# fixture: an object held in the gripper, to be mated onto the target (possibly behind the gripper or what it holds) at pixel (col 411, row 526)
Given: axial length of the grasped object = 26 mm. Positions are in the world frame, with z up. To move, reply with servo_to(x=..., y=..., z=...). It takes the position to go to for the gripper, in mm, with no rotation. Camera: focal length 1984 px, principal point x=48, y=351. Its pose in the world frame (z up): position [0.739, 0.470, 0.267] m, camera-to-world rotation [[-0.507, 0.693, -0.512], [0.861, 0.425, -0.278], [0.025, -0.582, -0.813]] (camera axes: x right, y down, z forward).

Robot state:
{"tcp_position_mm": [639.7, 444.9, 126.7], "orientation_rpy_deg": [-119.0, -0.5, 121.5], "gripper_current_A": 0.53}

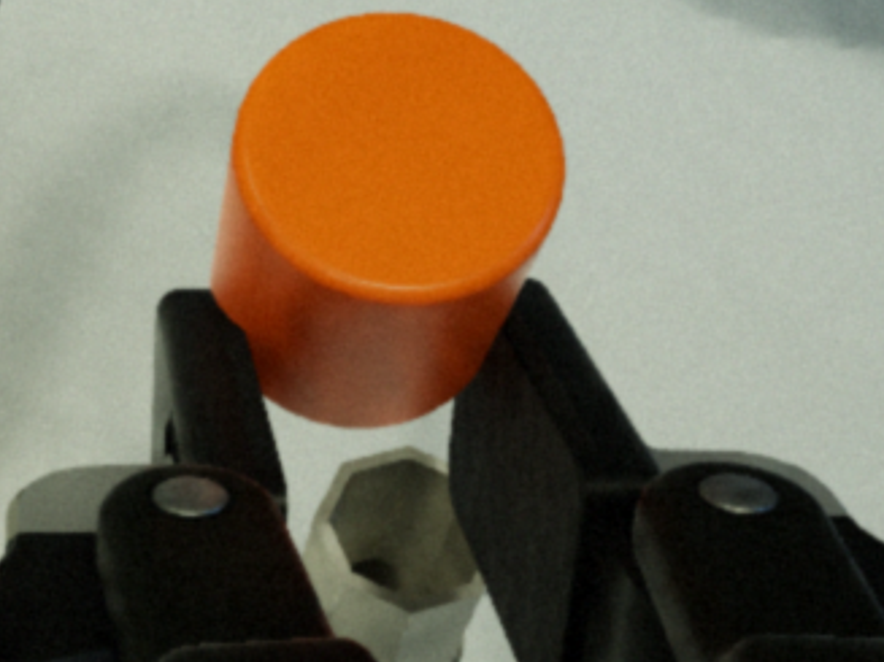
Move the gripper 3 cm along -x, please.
servo_to(x=609.7, y=444.9, z=126.7)

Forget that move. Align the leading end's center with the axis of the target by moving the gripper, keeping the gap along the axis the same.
servo_to(x=634.8, y=455.1, z=126.7)
